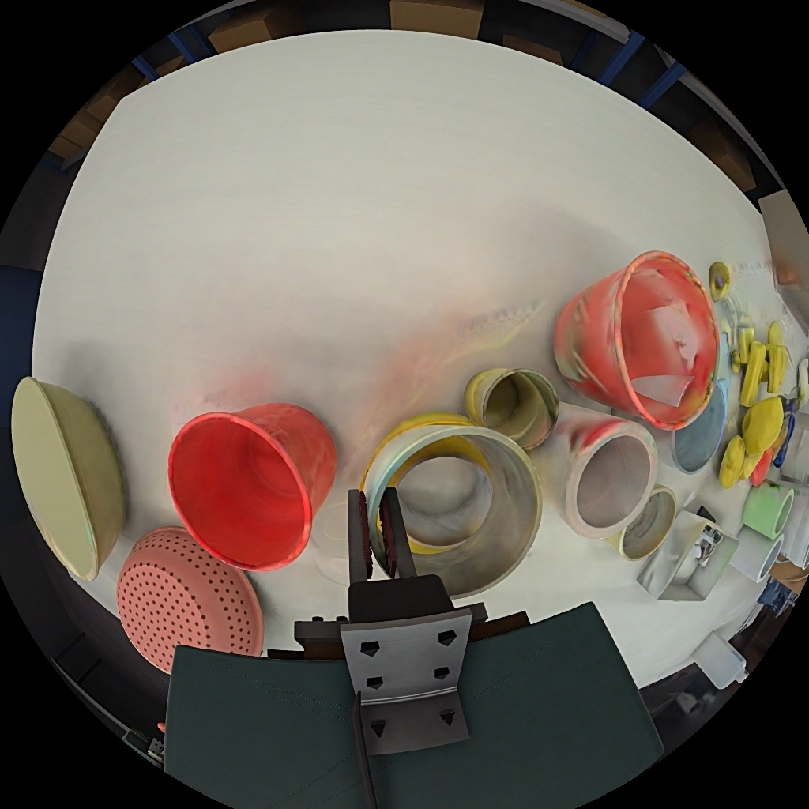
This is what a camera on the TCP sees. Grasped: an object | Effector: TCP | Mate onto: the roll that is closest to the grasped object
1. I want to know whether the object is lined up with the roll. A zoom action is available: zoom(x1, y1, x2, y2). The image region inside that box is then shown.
zoom(230, 290, 580, 640)
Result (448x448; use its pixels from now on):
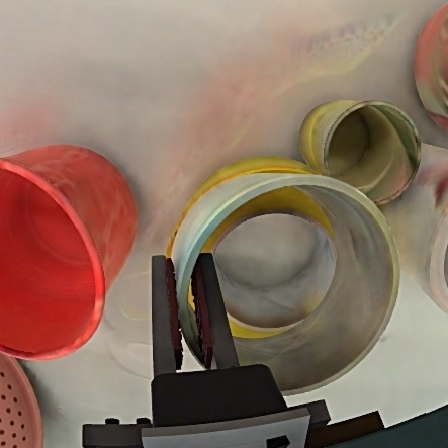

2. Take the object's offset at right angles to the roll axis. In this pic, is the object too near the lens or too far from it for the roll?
Too near

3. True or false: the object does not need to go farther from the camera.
False

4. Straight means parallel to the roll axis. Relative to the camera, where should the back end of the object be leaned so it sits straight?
Away from the camera

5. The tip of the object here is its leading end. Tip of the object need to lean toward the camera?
Yes
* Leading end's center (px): (262, 263)
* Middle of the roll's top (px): (274, 275)
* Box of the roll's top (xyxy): [165, 167, 377, 359]
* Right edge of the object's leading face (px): (341, 236)
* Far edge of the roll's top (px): (292, 356)
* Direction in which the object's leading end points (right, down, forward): [-0.17, 0.06, 0.98]
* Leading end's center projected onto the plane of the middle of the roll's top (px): (256, 236)
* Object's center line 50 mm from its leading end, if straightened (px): (272, 315)
